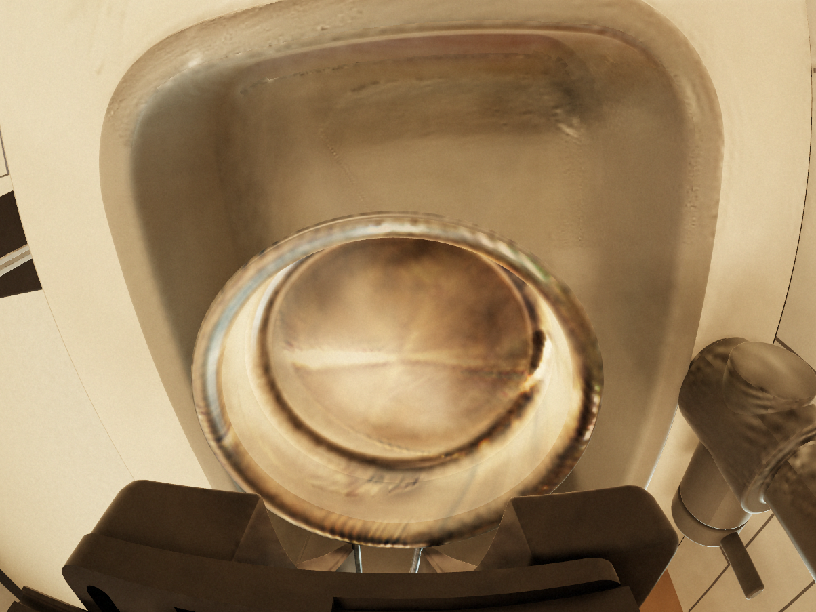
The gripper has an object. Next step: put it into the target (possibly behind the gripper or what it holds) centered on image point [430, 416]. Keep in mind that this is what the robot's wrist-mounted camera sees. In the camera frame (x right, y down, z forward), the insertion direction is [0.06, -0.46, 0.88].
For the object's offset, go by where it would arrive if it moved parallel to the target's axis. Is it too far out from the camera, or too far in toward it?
Too far in toward the camera, 21.4 mm.
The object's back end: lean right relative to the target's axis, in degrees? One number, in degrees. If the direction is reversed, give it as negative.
-1
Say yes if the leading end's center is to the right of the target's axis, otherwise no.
no
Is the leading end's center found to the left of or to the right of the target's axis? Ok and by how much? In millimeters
left, 9.7 mm
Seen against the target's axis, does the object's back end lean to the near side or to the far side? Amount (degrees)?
near side, 1 deg
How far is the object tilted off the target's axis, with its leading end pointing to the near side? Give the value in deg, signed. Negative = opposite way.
-1
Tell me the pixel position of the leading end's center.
(398,360)
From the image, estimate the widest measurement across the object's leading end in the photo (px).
278 px
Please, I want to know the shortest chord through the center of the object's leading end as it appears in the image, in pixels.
242 px
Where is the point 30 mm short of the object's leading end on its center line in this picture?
(392,429)
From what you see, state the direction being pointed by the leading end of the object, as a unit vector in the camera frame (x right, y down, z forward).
[0.07, -0.46, 0.89]
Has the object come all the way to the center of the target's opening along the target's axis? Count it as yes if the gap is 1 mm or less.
yes
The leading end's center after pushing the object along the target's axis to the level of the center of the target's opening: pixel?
(398,359)
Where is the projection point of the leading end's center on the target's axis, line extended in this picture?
(430,417)
